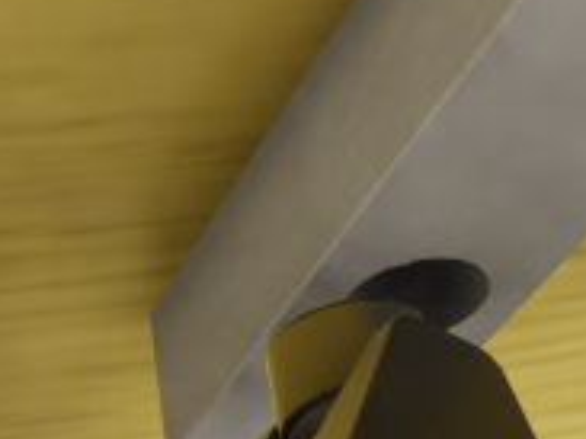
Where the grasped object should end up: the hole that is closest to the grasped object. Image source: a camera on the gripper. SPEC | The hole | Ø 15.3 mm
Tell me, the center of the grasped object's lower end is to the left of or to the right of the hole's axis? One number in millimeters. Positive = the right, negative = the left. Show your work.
Leading end at [345, 339], hole at [415, 301]
Gap along the axis ≈ 8.1 mm
Pushed straight in, it lands at [329, 264]
Its miss has a component of 75.3 px to the left
Scale that way ≈ 10.42 px/mm
Offset = 75.3 / 10.42 = 7.2 mm
So: -7.2
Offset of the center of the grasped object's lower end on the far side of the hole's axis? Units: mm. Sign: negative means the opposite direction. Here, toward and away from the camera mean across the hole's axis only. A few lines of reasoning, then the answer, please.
Leading end at [345, 339], hole at [415, 301]
Gap along the axis ≈ 8.1 mm
Pushed straight in, it lands at [329, 264]
Its miss has a component of 57.0 px nearer to the camera
Scale that way ≈ 5.37 px/mm
Offset = 57.0 / 5.37 = 10.6 mm
So: -10.6
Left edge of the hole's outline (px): [340, 320]
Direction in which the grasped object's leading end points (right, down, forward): [-0.24, -0.76, 0.61]
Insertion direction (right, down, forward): [-0.23, -0.76, 0.61]
